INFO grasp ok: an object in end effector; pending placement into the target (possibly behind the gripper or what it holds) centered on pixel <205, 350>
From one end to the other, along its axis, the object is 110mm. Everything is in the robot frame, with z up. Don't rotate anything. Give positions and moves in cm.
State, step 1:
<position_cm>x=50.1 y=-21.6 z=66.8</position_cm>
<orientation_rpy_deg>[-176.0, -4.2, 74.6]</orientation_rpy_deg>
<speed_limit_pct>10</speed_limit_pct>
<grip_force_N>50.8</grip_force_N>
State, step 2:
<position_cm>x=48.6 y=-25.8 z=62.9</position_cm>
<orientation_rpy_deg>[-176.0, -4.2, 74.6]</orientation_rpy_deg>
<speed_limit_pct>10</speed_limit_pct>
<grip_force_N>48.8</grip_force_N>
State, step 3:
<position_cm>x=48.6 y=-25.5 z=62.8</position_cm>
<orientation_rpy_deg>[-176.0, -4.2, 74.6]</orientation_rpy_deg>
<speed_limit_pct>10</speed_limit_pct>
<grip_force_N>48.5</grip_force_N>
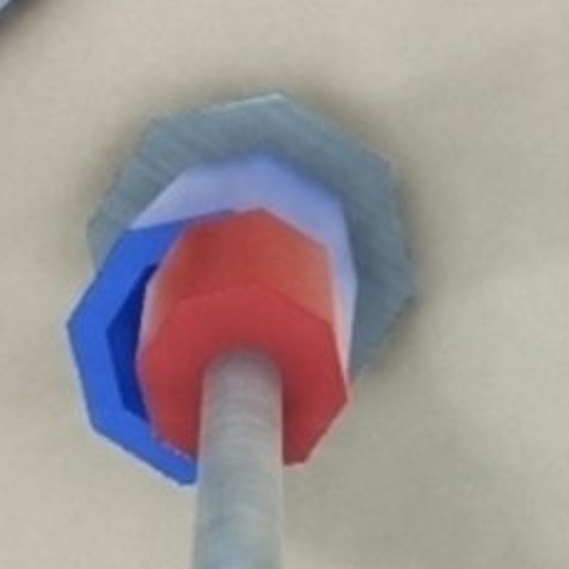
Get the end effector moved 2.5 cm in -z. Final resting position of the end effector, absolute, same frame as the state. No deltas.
x=48.6 y=-25.5 z=60.3
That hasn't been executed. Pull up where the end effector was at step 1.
x=50.1 y=-21.6 z=66.8
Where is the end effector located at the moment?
x=48.6 y=-25.5 z=62.8
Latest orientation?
[-176.0, -4.2, 74.6]
